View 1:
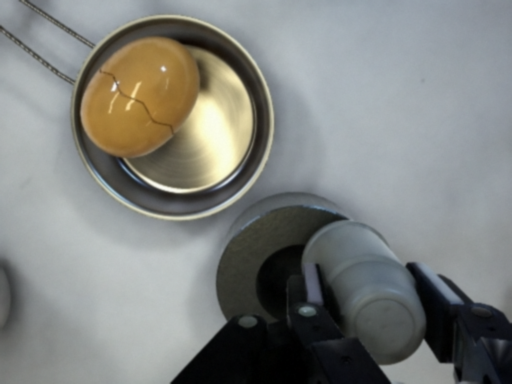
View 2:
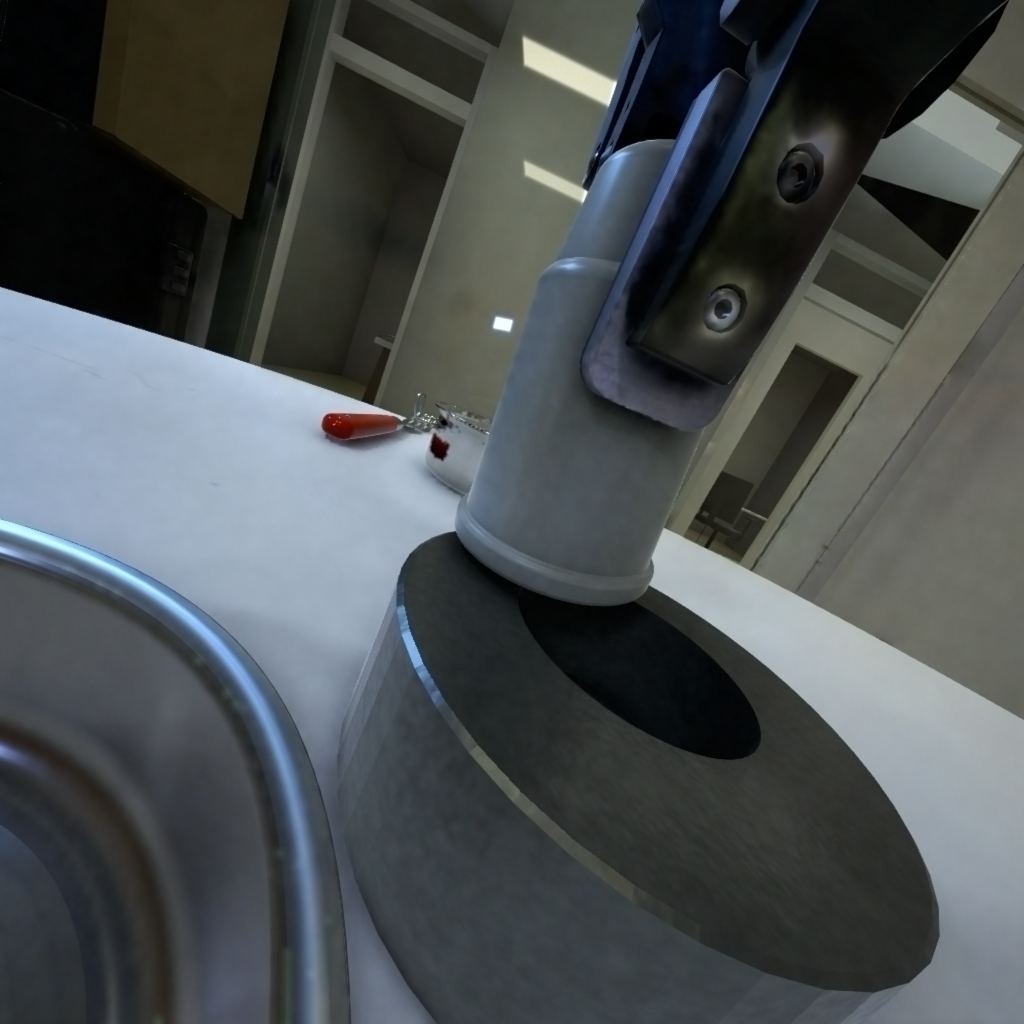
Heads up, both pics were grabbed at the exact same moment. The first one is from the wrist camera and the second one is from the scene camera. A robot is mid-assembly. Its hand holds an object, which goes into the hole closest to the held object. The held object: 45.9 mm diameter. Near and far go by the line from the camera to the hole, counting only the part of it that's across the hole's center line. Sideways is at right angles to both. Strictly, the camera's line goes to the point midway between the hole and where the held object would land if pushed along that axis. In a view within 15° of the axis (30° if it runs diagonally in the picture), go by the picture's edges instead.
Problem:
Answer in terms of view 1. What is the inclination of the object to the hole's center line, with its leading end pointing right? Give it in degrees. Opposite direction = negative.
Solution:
1.2

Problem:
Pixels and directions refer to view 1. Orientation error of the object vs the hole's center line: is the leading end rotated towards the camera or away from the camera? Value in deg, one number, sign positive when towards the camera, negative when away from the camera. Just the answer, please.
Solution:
-8.7

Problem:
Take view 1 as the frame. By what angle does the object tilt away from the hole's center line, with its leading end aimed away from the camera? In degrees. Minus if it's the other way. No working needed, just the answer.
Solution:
8.7

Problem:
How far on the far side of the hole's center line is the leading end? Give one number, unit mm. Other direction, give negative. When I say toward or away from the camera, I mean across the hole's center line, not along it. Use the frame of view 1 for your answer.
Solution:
-4.6
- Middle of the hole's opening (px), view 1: (299, 285)
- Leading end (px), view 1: (346, 263)
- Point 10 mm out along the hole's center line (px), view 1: (301, 294)
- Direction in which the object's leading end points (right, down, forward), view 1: [0.06, -0.11, 0.99]
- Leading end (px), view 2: (549, 547)
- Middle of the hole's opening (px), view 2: (631, 644)
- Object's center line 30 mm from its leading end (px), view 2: (595, 421)
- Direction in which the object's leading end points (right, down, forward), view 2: [-0.28, 0.89, 0.35]
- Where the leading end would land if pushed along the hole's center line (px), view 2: (541, 564)
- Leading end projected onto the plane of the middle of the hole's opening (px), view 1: (343, 259)

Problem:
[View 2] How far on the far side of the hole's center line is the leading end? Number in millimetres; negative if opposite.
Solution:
14.0
